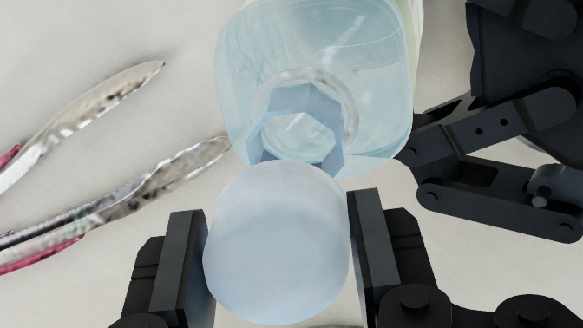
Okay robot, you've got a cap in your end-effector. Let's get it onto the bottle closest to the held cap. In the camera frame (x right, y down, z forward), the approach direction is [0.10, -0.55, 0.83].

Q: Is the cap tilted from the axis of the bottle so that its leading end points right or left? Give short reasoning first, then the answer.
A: Leading end at (282, 220)
20 mm back along its center line: (283, 268)
If it were straight, that would be at (273, 270)
The difference has a component of 9.3 px right
At about 4.71 px/mm, that's 9.3 / 4.71 = 2.0 mm
Its back end leans asin(2.0 / 20) = 6° that way, so its leading end points left
Final answer: left

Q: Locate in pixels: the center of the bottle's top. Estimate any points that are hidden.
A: (295, 153)

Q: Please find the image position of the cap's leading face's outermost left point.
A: (214, 211)

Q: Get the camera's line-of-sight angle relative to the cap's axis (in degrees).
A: 31 degrees

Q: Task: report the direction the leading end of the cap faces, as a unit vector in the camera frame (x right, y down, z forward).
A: [0.00, -0.54, 0.84]

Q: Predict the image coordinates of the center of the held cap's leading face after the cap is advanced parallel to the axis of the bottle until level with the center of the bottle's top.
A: (294, 153)
